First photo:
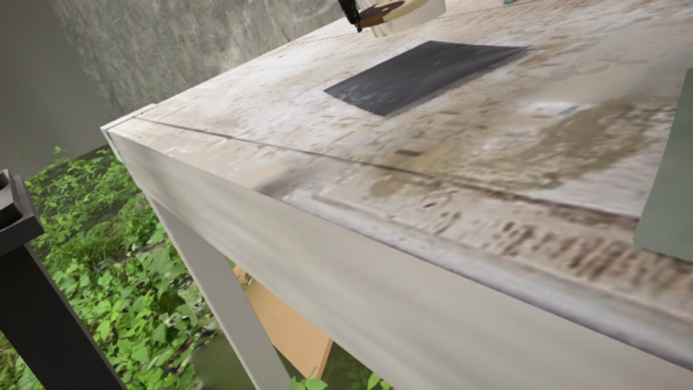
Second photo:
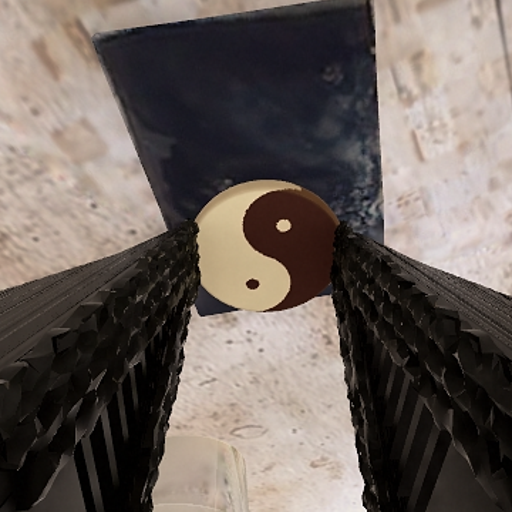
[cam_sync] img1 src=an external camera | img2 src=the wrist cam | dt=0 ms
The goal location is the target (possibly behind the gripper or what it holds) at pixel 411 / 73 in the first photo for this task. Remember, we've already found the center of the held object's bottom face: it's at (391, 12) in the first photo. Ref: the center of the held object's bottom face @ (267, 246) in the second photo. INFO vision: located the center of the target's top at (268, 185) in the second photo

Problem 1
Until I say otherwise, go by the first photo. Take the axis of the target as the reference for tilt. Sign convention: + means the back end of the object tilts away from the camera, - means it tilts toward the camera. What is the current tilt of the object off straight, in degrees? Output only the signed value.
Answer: -4
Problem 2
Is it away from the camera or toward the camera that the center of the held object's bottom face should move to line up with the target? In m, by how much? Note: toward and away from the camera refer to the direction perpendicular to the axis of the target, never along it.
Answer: Away, 0.0006 m
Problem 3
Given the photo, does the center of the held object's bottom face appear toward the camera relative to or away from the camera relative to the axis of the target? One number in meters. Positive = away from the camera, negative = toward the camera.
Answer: -0.0006
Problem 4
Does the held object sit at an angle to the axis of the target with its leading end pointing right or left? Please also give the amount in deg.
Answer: 0°
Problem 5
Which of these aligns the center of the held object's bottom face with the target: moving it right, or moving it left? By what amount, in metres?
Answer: 0.0000 m
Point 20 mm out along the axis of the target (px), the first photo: (399, 37)
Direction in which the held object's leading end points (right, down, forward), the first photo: [0.35, 0.83, 0.44]
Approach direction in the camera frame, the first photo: [0.35, 0.86, 0.37]
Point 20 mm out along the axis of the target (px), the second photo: (268, 218)
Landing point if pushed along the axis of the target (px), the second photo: (268, 183)
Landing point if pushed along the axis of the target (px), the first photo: (411, 73)
